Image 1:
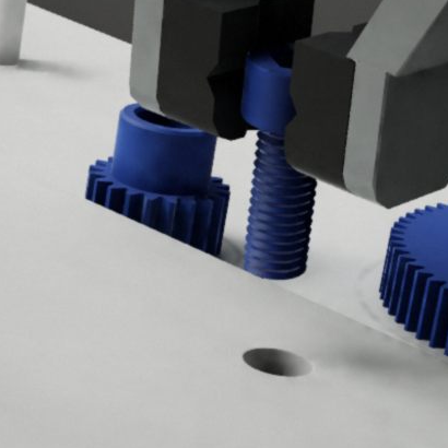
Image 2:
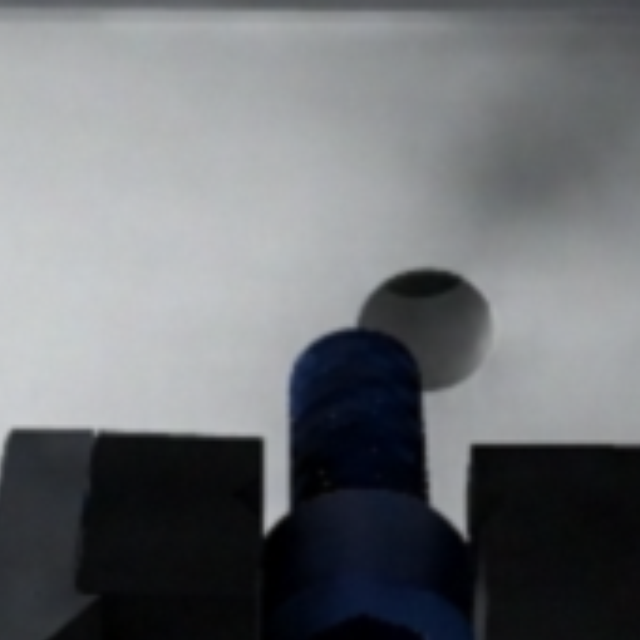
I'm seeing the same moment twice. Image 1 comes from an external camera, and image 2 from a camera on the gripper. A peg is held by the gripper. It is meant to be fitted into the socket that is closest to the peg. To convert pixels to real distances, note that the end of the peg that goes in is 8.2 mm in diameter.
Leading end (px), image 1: (274, 266)
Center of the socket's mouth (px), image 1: (278, 361)
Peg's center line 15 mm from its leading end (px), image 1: (287, 159)
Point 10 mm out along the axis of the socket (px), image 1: (291, 289)
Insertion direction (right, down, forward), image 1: [-0.20, 0.92, 0.34]
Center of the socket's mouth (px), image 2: (426, 331)
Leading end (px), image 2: (354, 377)
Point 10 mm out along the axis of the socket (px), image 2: (431, 402)
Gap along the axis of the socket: 11 mm
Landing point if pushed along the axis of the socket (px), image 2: (352, 300)
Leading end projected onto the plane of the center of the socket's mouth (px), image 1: (260, 344)
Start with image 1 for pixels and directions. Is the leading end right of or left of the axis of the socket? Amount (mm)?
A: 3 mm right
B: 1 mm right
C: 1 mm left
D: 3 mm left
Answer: D
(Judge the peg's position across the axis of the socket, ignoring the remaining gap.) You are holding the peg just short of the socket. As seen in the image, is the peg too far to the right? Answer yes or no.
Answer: No
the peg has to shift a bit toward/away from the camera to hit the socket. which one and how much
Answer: toward, 5 mm
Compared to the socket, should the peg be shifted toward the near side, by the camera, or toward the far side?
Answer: Toward the near side, 5 mm.
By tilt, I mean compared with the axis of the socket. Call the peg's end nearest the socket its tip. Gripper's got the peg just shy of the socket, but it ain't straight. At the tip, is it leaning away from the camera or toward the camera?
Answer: Away
